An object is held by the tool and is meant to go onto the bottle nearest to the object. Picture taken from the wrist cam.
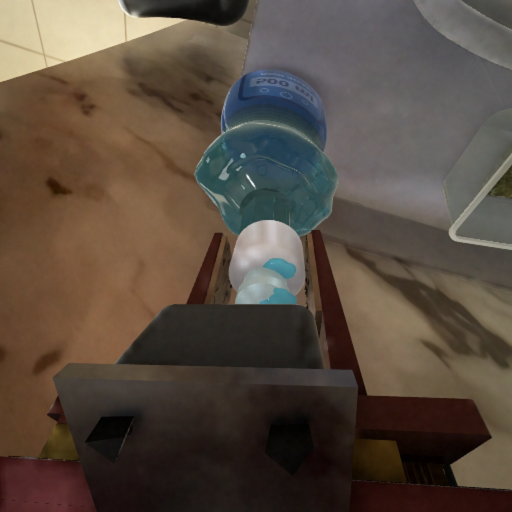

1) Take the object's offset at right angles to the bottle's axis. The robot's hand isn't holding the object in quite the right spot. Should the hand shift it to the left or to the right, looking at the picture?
It should shift it to the left.
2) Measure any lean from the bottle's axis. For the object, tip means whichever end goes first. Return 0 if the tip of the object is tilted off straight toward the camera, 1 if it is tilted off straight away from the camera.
1
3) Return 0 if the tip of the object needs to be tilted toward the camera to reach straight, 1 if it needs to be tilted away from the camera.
0
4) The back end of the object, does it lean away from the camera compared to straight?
No
